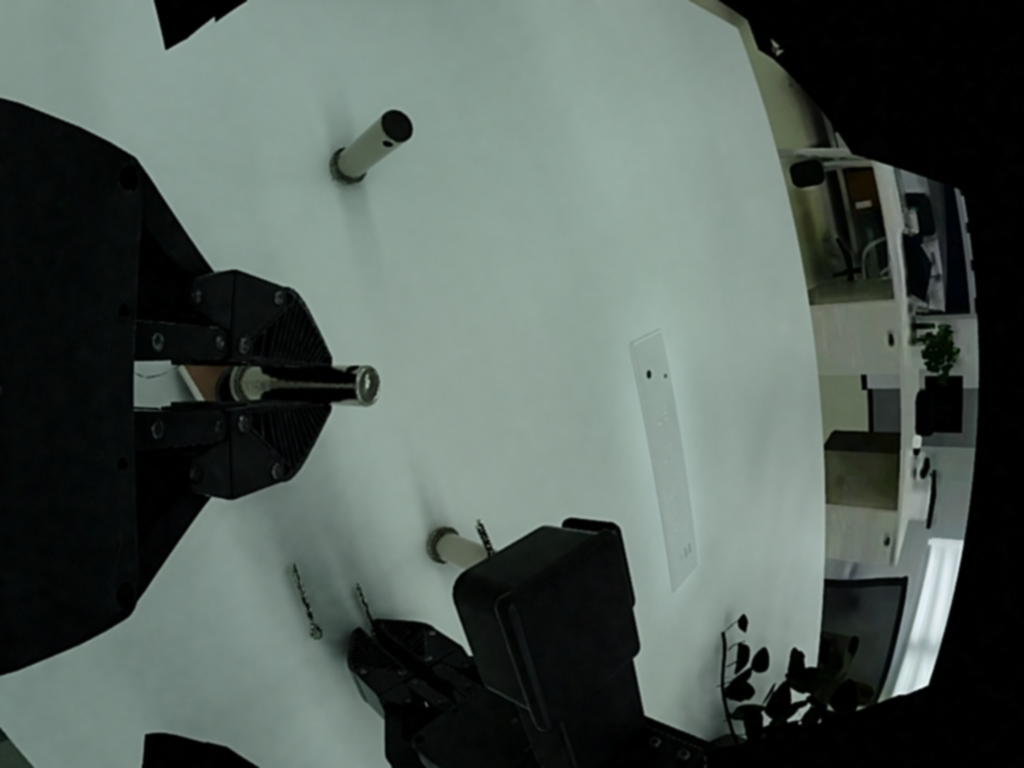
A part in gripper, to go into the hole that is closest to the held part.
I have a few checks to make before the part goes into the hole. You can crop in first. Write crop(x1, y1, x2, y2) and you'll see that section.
crop(150, 250, 400, 500)
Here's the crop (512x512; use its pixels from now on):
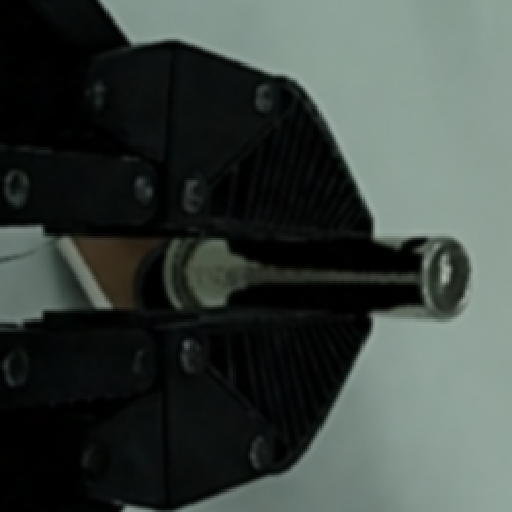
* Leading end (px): [196, 271]
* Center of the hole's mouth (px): [182, 290]
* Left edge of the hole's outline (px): [142, 290]
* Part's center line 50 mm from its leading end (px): [385, 277]
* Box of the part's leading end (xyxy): [161, 225, 230, 318]
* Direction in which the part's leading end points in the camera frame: [-0.93, -0.02, 0.36]
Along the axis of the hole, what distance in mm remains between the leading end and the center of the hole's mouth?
Unclear when looking along the axis: about 17 to 43 mm. A side view would help.
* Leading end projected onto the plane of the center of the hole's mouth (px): [166, 273]
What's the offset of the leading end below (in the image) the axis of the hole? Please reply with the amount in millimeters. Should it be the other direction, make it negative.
-4
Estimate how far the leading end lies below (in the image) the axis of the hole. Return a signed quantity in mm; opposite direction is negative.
-4
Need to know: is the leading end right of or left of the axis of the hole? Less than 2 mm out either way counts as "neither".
Left
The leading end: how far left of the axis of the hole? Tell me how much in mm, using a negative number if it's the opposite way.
4
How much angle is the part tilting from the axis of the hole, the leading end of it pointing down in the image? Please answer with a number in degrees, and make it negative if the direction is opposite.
-1.2
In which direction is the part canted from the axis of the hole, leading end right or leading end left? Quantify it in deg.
Left, 27.8 deg
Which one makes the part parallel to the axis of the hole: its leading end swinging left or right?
Right
